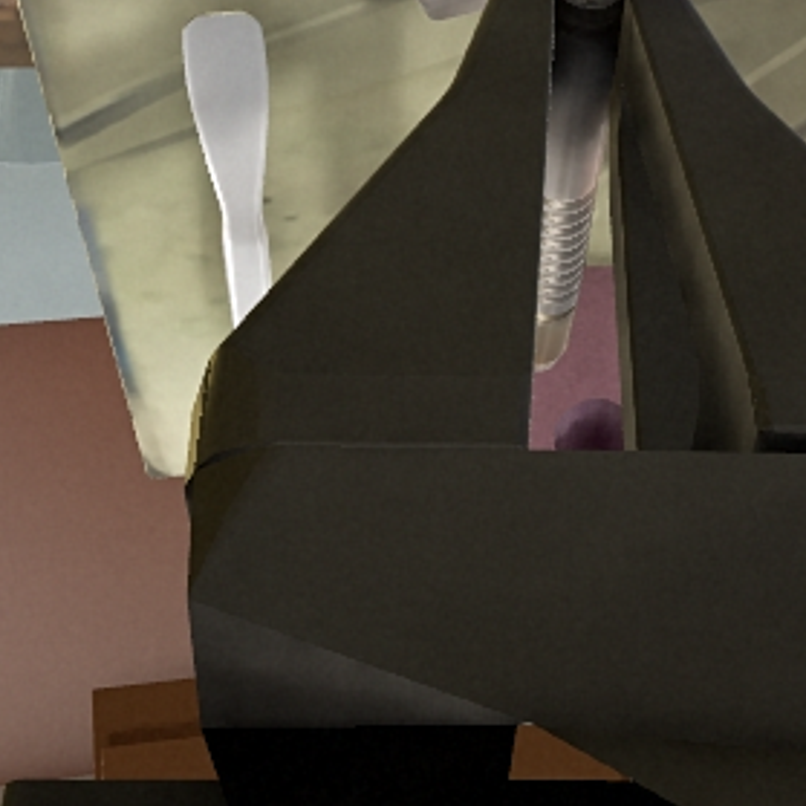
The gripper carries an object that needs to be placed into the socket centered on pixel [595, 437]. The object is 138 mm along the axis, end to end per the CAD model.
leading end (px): [537, 352]
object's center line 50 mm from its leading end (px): [562, 181]
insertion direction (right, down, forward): [-0.07, 0.44, 0.89]
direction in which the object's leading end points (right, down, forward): [-0.08, 0.44, 0.90]
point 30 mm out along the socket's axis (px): [613, 357]
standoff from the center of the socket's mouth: 18.4 mm
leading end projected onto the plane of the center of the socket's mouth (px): [531, 401]
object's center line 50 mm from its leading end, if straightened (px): [557, 178]

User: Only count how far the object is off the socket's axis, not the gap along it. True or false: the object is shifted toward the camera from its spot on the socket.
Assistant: False

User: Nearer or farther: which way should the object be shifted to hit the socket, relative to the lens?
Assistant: Nearer

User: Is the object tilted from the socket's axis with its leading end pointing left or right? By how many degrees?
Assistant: left, 1°
